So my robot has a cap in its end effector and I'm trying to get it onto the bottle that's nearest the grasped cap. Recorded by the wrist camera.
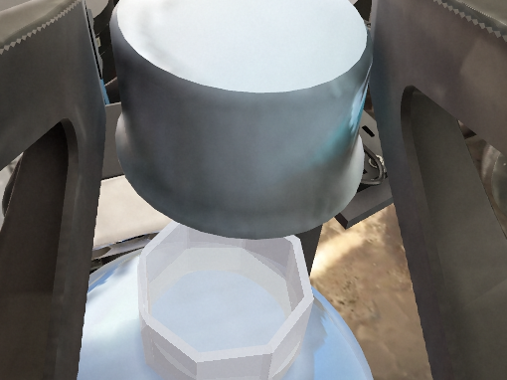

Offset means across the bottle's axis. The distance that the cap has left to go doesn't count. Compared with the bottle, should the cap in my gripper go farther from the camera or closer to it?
It should go closer to the camera.

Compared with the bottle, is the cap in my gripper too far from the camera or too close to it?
It's too far from the camera.

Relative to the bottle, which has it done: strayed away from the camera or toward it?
away

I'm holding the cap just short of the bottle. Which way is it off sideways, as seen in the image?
Right.

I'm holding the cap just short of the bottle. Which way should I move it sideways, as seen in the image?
Left.

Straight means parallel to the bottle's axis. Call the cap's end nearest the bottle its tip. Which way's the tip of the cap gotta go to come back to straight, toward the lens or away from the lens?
Away
